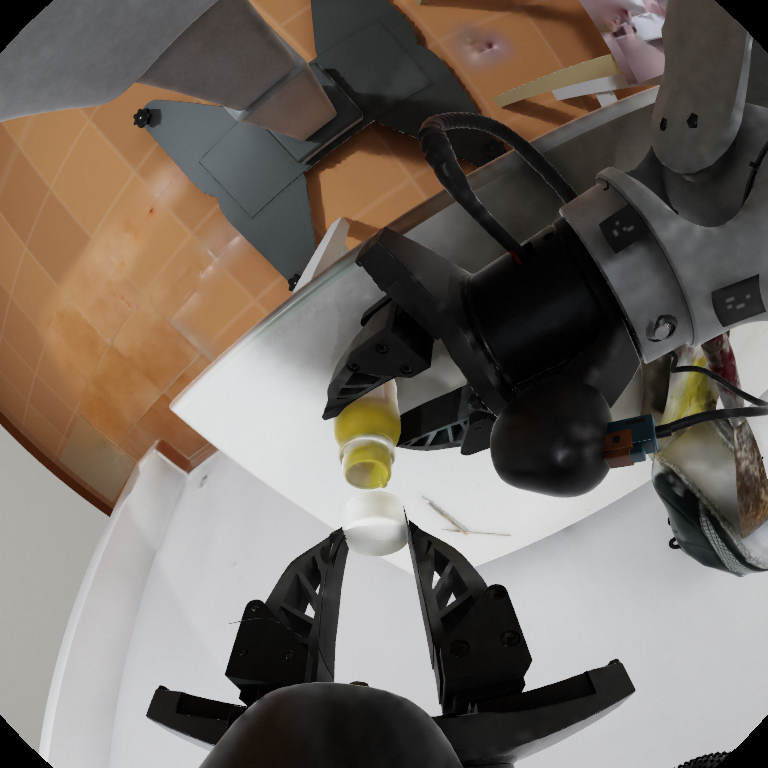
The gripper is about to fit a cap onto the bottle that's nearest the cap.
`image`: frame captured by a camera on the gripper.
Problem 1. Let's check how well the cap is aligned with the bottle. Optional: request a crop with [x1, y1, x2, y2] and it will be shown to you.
[330, 450, 450, 570]
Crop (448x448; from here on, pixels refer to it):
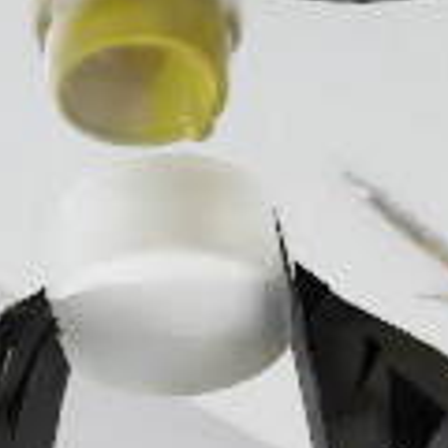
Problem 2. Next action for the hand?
Swing the cap's tail end 7° away from the camera, pivoting on its leading end. Shift the cap 2.9 mm left. Then slide it straight on.
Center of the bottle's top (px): (144, 100)
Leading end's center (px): (169, 233)
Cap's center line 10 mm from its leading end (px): (171, 292)
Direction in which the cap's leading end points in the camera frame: [-0.04, -0.48, 0.88]
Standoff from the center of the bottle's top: 22.9 mm
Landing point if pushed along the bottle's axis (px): (165, 100)
